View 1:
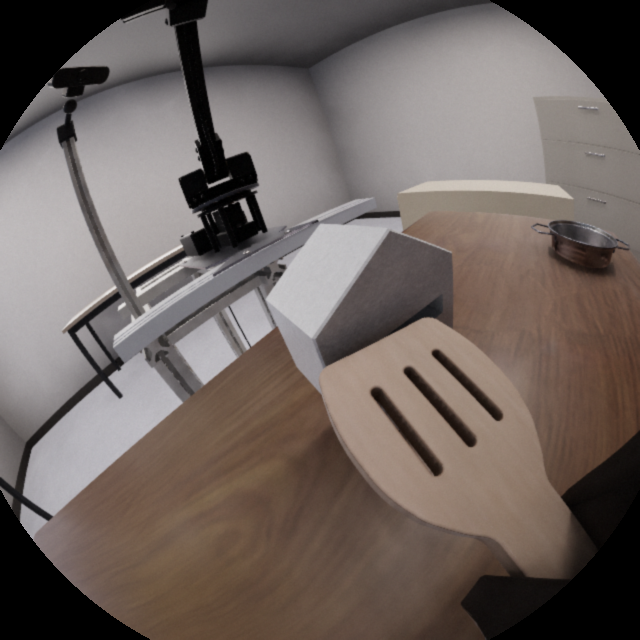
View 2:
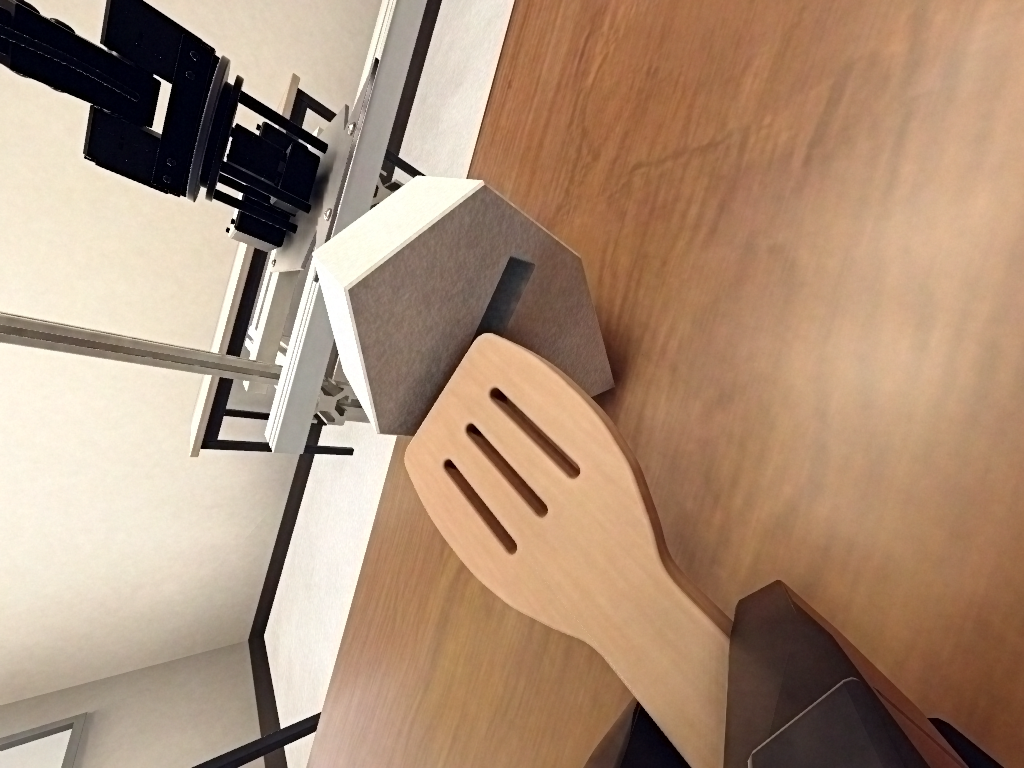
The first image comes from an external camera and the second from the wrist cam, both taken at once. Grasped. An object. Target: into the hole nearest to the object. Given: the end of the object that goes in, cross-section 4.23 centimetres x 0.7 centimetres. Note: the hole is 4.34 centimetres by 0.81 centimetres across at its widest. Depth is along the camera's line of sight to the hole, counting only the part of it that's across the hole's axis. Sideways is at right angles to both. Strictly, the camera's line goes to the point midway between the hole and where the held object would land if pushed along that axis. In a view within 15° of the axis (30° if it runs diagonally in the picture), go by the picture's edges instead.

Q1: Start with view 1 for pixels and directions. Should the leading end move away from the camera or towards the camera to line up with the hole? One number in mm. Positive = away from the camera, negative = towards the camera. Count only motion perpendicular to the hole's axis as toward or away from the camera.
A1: 14.5

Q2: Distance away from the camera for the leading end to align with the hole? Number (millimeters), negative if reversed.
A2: 14.5

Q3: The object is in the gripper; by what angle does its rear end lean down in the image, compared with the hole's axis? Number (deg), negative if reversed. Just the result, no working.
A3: 14

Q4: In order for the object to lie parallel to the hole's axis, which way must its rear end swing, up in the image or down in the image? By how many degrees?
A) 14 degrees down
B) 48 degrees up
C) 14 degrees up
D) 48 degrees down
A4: C

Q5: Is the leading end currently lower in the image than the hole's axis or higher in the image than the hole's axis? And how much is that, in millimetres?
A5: Lower, 7.7 mm

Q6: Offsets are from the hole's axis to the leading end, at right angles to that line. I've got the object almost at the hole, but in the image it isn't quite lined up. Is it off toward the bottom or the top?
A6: bottom

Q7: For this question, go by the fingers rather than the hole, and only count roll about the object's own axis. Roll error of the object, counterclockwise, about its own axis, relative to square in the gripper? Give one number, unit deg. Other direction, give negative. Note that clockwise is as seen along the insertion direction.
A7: 0

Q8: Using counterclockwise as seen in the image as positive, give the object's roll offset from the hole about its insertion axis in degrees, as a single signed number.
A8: -4

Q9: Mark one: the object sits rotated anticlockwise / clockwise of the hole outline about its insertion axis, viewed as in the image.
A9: clockwise
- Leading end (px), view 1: (378, 347)
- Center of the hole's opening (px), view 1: (405, 332)
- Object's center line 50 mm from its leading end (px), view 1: (506, 497)
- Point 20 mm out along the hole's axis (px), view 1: (455, 359)
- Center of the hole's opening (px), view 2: (486, 340)
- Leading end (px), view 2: (448, 396)
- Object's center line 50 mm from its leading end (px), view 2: (614, 580)
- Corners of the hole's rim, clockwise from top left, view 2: (513, 250), (536, 264), (464, 416), (439, 412)
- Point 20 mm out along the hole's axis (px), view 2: (535, 374)
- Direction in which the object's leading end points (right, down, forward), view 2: [-0.64, -0.59, 0.50]
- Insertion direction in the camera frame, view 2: [-0.56, -0.45, 0.70]
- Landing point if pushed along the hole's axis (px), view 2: (440, 387)
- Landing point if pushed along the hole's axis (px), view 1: (367, 340)

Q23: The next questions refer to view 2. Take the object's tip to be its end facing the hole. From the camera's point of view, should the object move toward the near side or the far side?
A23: Toward the far side.

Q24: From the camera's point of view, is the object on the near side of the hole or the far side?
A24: The near side.

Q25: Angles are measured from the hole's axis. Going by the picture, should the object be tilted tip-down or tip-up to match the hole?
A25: tip-down
